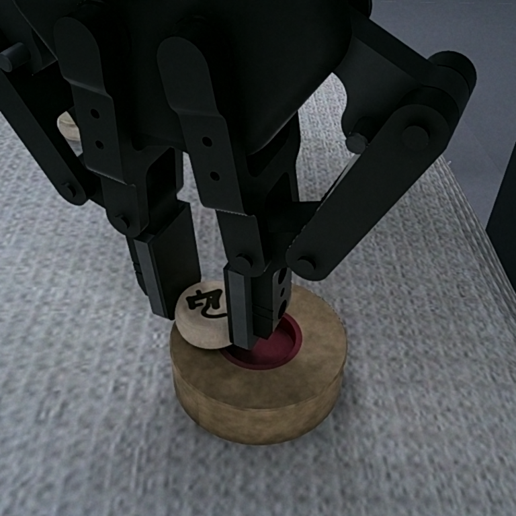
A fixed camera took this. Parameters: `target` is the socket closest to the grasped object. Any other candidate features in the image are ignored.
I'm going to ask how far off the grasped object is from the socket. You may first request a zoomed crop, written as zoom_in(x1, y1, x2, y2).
zoom_in(60, 180, 350, 470)
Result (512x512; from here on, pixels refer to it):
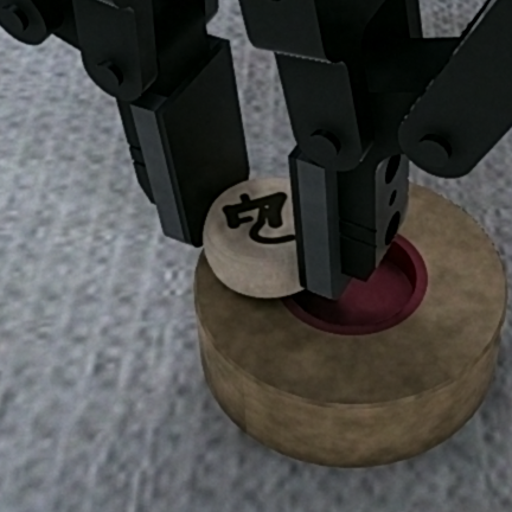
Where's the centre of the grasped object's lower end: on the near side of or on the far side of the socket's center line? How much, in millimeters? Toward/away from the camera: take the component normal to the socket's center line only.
1 mm to the far side
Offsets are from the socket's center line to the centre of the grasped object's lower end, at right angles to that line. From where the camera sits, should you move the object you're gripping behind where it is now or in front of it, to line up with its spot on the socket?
In front
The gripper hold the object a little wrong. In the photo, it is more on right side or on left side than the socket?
Left side
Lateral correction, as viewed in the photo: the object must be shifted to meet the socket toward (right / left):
Right
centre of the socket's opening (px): (351, 274)
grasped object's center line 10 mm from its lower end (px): (268, 219)
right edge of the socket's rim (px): (416, 274)
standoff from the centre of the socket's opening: 4 mm
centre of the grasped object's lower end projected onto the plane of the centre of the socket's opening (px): (270, 271)
